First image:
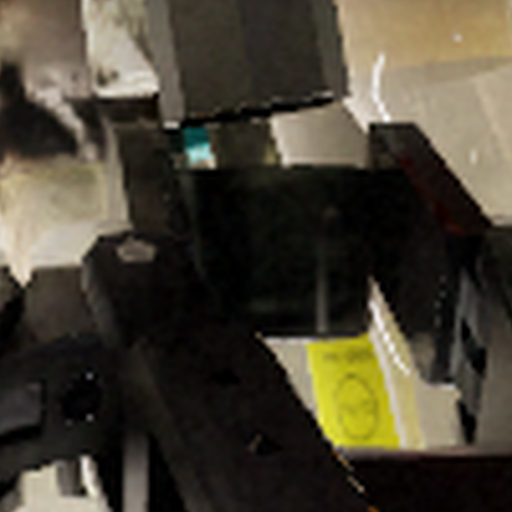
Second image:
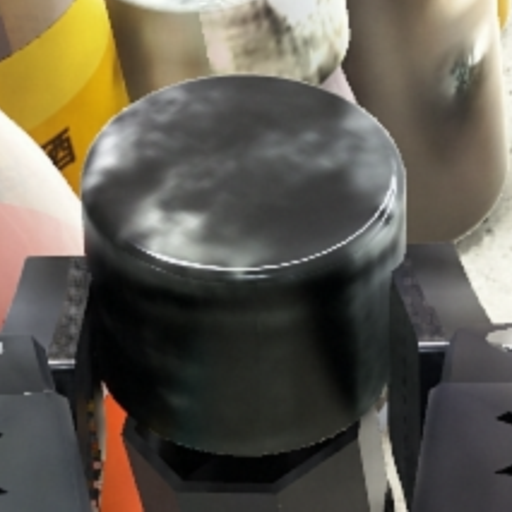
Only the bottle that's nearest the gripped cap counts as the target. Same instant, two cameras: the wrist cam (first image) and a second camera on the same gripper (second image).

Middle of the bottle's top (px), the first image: (256, 112)
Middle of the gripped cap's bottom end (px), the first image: (256, 170)
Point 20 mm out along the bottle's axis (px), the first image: (278, 244)
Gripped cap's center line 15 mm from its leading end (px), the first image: (259, 271)
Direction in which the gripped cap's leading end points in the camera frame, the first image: [-0.02, -0.99, 0.11]
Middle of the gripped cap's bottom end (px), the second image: (248, 338)
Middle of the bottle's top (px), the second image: (247, 398)
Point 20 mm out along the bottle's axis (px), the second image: (218, 269)
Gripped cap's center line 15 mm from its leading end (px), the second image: (244, 236)
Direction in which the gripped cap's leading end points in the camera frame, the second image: [-0.01, 0.80, 0.60]
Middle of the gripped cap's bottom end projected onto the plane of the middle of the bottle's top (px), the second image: (259, 392)
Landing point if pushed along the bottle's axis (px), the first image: (246, 114)
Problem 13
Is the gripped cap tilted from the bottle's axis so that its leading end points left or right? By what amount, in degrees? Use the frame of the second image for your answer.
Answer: Left, 7 degrees
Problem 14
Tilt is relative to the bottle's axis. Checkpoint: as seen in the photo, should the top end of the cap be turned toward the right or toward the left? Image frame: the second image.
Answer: left
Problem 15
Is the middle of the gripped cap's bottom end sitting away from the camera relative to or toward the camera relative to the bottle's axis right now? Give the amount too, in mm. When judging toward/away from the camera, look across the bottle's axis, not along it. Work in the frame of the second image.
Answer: Away, 0.4 mm
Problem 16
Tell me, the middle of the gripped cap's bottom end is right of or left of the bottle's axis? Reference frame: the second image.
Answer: Right
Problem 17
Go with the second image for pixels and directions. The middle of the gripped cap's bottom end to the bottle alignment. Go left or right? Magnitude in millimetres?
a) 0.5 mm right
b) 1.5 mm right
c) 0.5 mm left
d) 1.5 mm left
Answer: d
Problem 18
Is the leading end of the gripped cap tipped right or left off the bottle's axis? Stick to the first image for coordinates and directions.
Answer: Right
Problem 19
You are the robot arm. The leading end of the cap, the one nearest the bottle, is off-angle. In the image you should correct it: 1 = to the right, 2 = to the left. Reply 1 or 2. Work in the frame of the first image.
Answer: 2
